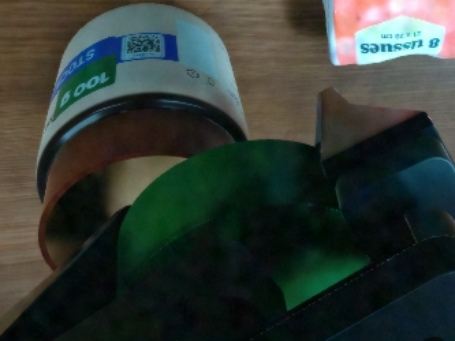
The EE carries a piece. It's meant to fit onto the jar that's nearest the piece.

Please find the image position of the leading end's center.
(246, 234)
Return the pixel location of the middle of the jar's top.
(150, 230)
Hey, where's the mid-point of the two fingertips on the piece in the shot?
(235, 171)
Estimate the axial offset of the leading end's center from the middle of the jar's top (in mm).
12.9
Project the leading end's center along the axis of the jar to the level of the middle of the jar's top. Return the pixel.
(240, 198)
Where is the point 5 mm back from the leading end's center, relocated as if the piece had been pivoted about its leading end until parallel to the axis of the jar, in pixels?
(249, 249)
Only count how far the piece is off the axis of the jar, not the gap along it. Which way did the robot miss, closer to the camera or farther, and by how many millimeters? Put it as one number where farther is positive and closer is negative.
-6.4 mm
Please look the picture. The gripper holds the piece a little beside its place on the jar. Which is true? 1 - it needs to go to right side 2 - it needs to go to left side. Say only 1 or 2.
2
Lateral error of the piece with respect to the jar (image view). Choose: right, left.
Right
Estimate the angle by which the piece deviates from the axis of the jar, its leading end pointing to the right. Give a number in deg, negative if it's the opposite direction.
0
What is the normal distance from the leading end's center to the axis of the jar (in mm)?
26.8
